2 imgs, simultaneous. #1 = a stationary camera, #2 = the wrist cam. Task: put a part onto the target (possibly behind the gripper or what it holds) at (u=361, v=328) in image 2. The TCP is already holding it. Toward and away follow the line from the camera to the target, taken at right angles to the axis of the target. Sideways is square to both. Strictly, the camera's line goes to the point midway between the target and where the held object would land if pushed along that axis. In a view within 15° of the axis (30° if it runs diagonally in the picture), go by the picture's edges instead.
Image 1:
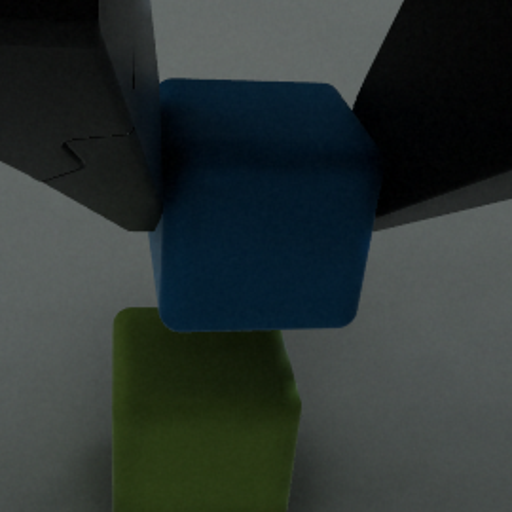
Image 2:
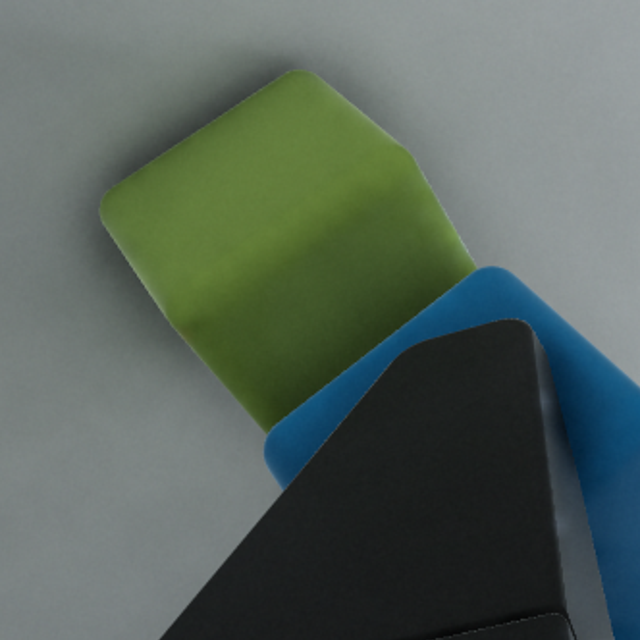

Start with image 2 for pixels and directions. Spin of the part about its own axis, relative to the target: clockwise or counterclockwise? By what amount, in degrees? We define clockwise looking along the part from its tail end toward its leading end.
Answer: counterclockwise, 2.0°
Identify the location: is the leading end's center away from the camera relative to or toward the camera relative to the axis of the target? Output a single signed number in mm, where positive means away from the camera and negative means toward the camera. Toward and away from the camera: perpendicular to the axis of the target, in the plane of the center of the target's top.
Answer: +5.4
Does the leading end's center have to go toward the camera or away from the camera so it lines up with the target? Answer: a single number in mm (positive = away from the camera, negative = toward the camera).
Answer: -5.4
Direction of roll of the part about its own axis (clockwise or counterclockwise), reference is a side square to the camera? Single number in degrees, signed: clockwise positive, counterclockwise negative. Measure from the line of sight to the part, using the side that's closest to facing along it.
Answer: +2.1
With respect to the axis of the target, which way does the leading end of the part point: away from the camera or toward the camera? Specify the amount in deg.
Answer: toward, 0.5°
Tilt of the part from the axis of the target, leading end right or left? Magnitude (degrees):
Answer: right, 0.4°
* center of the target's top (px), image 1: [203, 347]
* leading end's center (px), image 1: [245, 285]
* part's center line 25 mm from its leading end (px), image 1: [262, 119]
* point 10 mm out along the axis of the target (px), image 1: [206, 291]
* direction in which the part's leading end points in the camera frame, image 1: [-0.09, 0.84, 0.53]
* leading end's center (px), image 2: [436, 425]
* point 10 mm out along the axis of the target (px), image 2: [407, 379]
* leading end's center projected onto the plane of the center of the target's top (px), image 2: [384, 366]
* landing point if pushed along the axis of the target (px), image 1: [240, 348]
